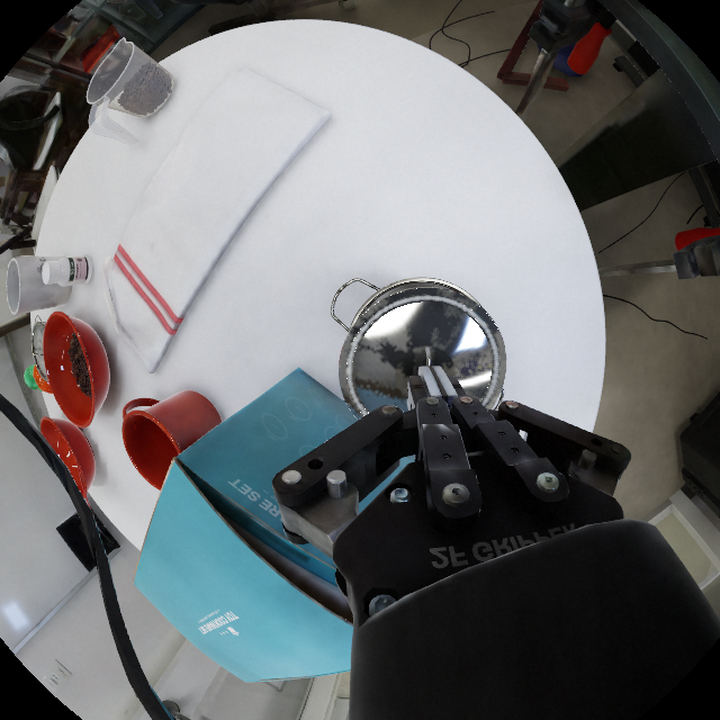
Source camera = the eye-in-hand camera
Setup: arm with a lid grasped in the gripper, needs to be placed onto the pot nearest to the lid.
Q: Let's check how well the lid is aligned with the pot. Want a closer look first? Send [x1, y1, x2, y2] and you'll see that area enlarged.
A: [190, 210, 540, 560]
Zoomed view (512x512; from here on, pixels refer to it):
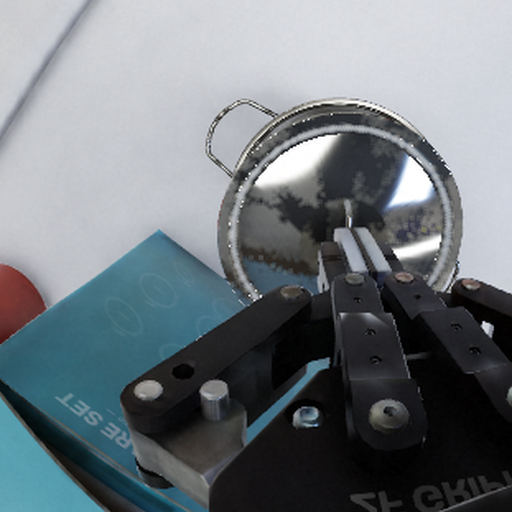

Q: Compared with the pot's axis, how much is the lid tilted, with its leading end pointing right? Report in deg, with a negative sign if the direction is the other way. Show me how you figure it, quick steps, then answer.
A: Leading end at [343, 236]
10 mm back along its center line: [346, 246]
If it were straight, that would be at [343, 244]
The difference has a component of 3.0 px right
At about 2.63 px/mm, that's 3.0 / 2.63 = 1.1 mm
Its tail end leans asin(1.1 / 10) = 6° that way, so its leading end points left
Final answer: -6

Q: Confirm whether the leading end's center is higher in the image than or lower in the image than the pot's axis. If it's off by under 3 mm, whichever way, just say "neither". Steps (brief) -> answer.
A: Leading end at [343, 236], pot at [339, 213]
Gap along the axis ≈ 13.1 mm
Pushed straight on, it lands at [342, 228]
Its miss has a component of 15.0 px down in the image
Scale that way ≈ 2.29 px/mm
Offset = 15.0 / 2.29 = 6.6 mm
Final answer: Lower

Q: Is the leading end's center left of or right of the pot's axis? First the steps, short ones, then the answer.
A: Leading end at [343, 236], pot at [339, 213]
Gap along the axis ≈ 13.1 mm
Pushed straight on, it lands at [342, 228]
Its miss has a component of 4.0 px right
Scale that way ≈ 2.34 px/mm
Offset = 4.0 / 2.34 = 1.7 mm
Final answer: Right

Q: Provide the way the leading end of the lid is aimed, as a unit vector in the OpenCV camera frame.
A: [0.06, -0.33, 0.94]

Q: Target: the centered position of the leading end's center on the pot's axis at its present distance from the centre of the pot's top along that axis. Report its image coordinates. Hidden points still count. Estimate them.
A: [339, 220]
